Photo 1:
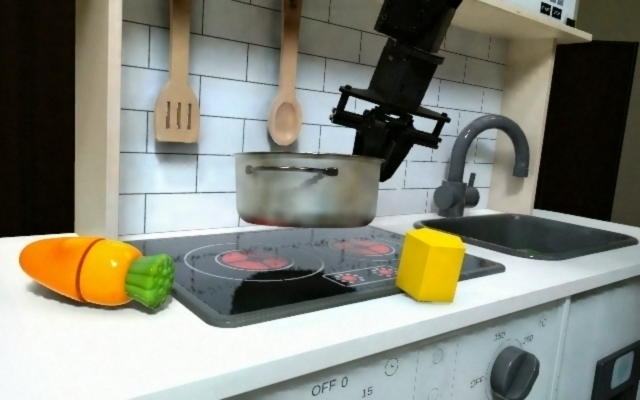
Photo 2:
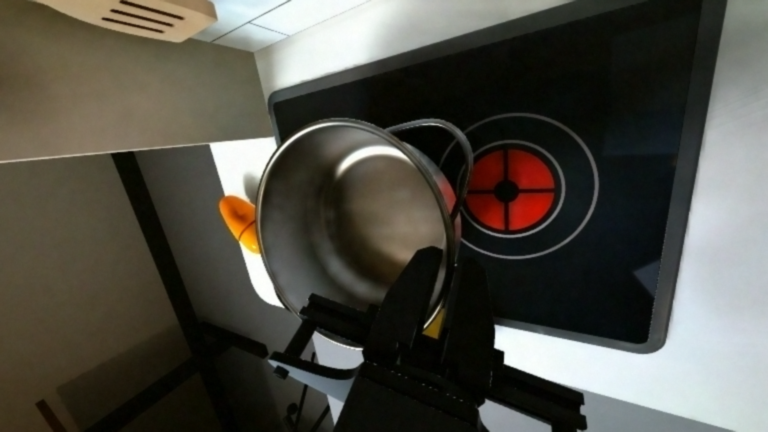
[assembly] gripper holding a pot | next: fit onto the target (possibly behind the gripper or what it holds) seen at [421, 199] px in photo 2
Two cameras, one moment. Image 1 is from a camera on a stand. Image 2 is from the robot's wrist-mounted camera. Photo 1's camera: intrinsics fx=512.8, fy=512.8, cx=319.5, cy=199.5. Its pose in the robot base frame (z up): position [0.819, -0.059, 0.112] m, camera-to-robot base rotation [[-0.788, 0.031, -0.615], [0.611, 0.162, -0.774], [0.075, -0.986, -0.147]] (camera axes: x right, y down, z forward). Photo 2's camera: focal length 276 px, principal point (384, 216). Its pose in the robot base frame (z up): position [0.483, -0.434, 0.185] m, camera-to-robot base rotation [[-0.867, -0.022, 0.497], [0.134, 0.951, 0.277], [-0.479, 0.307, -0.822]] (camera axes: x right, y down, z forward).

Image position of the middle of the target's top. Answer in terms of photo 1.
(315, 254)
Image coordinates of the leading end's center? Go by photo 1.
(306, 224)
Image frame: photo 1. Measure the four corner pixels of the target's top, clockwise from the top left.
(122, 243), (360, 223), (498, 264), (223, 316)
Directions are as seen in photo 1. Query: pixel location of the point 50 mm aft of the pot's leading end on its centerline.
(308, 161)
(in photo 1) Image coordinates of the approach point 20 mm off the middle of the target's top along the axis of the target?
(317, 230)
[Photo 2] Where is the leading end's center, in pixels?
(382, 221)
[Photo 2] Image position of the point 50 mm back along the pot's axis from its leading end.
(338, 240)
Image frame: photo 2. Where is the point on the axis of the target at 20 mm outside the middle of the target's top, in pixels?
(410, 207)
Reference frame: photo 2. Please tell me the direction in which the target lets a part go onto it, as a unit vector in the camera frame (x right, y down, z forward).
[0.48, -0.31, 0.82]
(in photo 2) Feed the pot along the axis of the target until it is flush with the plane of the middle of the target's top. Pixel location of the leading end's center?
(400, 209)
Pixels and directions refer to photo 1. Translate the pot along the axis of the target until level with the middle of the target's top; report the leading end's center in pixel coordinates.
(303, 258)
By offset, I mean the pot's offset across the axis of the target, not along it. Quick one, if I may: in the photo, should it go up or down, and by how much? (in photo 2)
Up, 10.4 mm
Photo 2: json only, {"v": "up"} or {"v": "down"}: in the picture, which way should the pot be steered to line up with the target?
{"v": "up"}
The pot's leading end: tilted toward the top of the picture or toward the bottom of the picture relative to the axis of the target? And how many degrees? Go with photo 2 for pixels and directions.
down, 8 degrees
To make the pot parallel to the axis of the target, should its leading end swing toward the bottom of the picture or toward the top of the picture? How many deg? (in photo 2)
up, 8 degrees
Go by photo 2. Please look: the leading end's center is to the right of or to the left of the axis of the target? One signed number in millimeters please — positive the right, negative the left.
-16.8
